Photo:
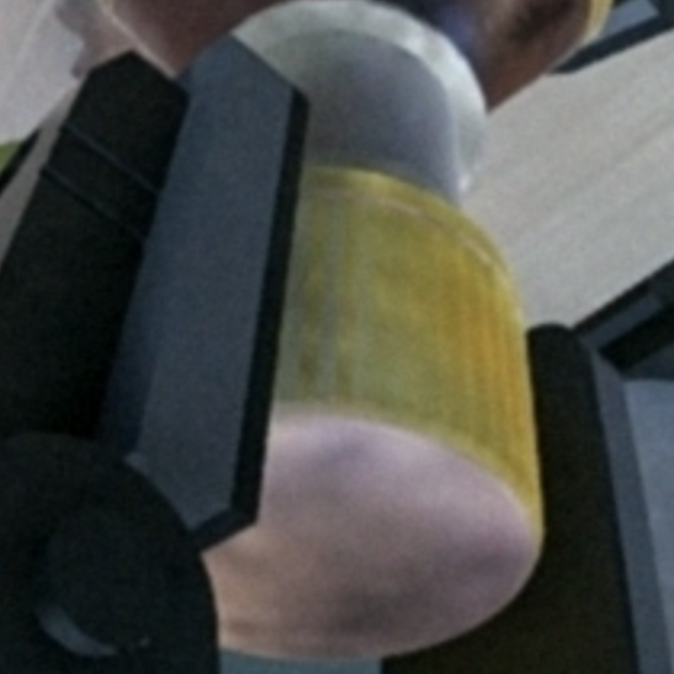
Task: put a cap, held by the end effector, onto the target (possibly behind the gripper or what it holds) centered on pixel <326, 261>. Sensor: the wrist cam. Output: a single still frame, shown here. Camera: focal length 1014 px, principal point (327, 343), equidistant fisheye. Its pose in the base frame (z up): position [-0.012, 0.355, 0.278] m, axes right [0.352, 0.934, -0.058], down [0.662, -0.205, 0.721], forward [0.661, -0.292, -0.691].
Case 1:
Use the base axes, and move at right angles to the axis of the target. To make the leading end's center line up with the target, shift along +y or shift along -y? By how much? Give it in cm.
-y, 0.17 cm
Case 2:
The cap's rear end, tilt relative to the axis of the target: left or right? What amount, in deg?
right, 1°
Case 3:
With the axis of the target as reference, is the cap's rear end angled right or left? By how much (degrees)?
right, 1°
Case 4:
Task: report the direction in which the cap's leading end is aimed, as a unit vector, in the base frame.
[0.00, -0.02, -1.00]
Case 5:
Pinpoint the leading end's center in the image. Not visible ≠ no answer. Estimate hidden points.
(321, 326)
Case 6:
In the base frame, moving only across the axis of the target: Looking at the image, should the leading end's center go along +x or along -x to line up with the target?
+x
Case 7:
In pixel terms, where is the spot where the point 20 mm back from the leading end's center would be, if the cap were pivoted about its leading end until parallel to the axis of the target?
(302, 536)
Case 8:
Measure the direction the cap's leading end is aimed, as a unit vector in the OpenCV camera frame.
[0.04, -0.72, 0.70]
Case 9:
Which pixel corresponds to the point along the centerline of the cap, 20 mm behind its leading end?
(307, 536)
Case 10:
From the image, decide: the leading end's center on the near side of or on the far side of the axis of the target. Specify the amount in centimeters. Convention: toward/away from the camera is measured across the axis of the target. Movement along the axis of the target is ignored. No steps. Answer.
near side, 0.40 cm
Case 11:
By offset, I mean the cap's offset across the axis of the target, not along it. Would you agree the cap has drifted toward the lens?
Yes
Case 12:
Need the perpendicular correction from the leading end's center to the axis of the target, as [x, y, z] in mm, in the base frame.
[3.6, -1.7, 0.0]
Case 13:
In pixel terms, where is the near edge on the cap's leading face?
(335, 164)
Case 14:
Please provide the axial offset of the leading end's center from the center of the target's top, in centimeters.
1.24 cm
